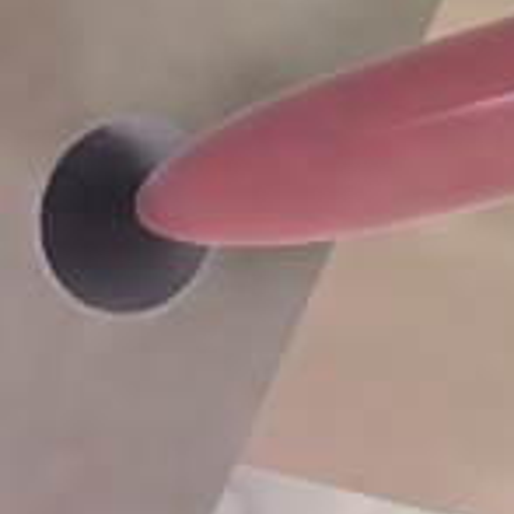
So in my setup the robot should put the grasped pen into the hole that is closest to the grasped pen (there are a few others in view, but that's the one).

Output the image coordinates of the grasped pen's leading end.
(157, 206)
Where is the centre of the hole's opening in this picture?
(129, 217)
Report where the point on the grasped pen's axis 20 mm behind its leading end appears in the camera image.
(334, 157)
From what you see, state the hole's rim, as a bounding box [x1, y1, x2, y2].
[40, 121, 214, 313]
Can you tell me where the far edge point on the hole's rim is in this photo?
(215, 214)
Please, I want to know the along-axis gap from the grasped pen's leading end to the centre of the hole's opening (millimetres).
6
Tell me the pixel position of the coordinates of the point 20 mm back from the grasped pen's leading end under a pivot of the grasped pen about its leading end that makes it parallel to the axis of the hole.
(348, 201)
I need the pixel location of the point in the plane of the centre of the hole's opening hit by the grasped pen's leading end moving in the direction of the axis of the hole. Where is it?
(106, 207)
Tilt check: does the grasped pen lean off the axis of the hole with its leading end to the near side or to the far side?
Far side
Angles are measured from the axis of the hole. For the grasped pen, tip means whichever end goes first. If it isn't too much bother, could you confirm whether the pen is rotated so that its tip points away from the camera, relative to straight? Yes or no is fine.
Yes
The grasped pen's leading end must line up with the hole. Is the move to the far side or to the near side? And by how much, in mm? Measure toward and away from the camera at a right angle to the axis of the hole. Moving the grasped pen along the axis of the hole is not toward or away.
2 mm to the far side
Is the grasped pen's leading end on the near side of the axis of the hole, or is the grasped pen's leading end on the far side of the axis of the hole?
Near side
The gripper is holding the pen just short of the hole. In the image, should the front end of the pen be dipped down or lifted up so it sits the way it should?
up
